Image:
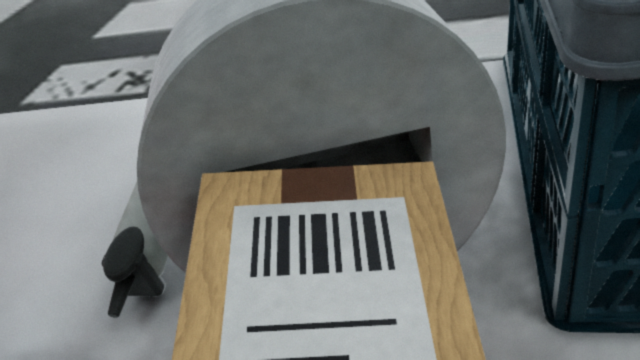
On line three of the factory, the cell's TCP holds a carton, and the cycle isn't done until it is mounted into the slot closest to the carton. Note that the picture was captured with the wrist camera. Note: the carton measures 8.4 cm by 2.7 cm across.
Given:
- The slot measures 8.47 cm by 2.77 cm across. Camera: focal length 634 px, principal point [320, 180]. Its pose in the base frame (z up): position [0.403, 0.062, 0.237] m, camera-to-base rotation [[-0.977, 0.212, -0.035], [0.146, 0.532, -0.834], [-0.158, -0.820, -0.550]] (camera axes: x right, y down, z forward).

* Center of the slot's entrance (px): [328, 179]
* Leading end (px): [319, 194]
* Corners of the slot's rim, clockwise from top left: [213, 174], [429, 126], [434, 185], [231, 230]
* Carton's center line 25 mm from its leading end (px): [321, 242]
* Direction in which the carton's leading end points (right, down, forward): [-0.03, -0.65, 0.76]
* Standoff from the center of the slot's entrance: 12.0 mm
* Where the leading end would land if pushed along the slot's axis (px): [314, 177]

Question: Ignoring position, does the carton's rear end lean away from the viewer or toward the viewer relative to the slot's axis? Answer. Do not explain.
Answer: Away

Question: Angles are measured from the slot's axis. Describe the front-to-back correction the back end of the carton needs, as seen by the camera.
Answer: Leaning toward the camera

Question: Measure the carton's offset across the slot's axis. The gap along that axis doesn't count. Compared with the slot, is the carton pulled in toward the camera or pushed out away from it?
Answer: Pulled in

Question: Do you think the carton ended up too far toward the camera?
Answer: Yes

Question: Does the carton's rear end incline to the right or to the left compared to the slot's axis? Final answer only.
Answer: Left

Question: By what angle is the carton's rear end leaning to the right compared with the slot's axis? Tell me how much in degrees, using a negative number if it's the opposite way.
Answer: -8

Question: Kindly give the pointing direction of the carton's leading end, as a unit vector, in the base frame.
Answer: [-0.13, -0.98, 0.13]

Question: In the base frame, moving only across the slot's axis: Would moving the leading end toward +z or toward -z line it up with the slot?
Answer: -z

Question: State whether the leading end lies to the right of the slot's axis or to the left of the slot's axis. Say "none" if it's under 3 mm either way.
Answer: Left

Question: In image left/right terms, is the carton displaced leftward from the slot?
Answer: Yes

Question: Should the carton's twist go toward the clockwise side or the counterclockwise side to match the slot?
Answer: counterclockwise

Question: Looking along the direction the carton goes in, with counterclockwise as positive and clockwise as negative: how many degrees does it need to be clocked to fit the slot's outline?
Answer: 6°

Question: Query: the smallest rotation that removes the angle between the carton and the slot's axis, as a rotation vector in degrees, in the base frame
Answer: [7, 0, 8]

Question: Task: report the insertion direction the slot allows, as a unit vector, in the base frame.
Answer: [0.00, -1.00, 0.00]
